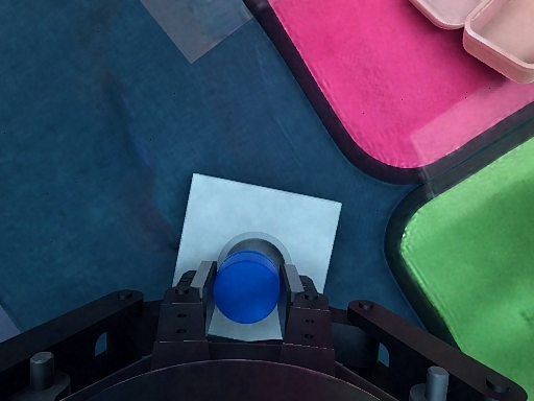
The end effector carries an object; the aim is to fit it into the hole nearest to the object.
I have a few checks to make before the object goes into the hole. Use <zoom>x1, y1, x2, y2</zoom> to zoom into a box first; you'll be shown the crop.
<zoom>190, 200, 330, 340</zoom>
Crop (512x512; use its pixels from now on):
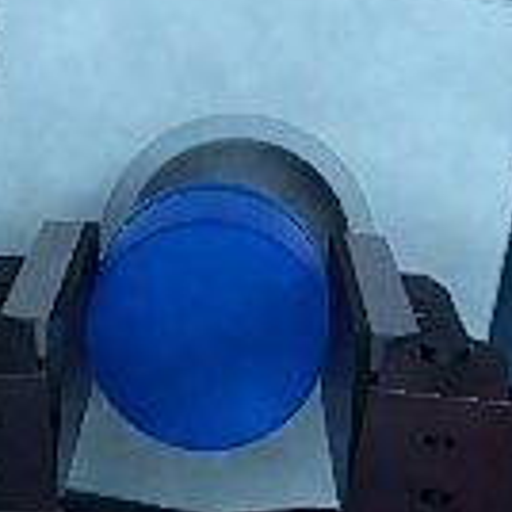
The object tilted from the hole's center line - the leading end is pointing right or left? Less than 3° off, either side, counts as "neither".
neither
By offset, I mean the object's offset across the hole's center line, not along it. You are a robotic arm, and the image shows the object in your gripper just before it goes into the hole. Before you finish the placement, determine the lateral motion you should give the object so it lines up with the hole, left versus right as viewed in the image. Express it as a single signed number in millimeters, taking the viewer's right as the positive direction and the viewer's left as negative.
+3 mm
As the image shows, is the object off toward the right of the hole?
No
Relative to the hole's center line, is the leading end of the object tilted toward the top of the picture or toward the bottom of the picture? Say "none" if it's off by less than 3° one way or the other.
Up
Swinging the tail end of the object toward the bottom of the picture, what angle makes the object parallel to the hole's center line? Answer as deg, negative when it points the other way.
-5
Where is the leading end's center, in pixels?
(212, 291)
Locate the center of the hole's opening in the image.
(237, 251)
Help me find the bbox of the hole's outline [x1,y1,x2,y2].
[123, 138, 351, 363]
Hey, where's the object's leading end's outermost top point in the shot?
(211, 178)
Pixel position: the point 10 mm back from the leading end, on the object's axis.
(210, 319)
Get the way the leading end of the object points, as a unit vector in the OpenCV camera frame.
[-0.03, -0.15, 0.99]
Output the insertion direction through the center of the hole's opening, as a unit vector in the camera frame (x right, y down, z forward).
[-0.02, -0.07, 1.00]
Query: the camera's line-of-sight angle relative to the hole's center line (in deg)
14°
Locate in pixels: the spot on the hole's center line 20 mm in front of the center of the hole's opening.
(235, 289)
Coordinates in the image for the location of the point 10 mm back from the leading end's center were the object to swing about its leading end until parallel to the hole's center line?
(209, 313)
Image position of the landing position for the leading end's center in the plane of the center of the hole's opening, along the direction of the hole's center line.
(215, 252)
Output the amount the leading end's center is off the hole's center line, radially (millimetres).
3 mm
